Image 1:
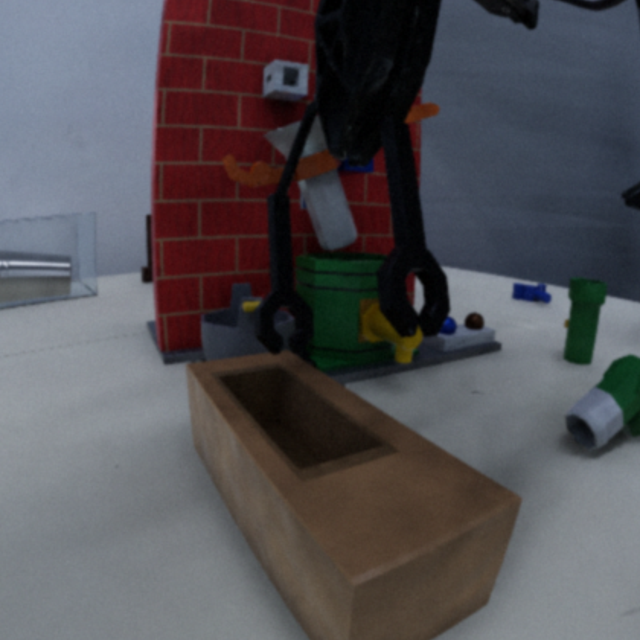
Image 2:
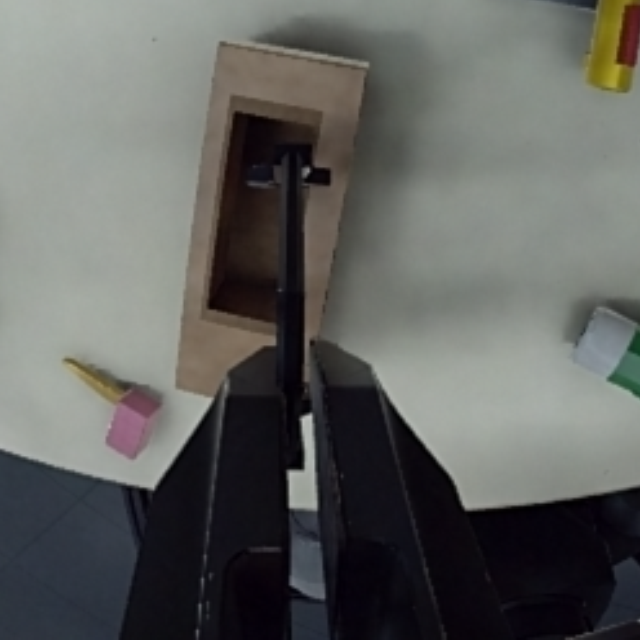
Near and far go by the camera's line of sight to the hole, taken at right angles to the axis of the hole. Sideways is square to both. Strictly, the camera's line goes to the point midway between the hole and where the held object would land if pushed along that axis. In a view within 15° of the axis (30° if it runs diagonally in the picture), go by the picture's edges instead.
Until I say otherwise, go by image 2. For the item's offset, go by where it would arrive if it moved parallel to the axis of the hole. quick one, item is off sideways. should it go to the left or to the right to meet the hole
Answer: to the left

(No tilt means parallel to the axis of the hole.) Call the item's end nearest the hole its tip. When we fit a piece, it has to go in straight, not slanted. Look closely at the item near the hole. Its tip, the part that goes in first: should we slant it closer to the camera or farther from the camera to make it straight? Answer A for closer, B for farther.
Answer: A

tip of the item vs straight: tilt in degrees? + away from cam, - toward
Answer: +21°

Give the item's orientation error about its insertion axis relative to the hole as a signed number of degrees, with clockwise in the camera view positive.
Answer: -8°

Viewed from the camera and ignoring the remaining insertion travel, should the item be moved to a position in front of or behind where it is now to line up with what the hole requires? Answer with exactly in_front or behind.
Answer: in_front

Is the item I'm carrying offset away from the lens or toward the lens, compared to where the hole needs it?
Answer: It's offset away from the lens.
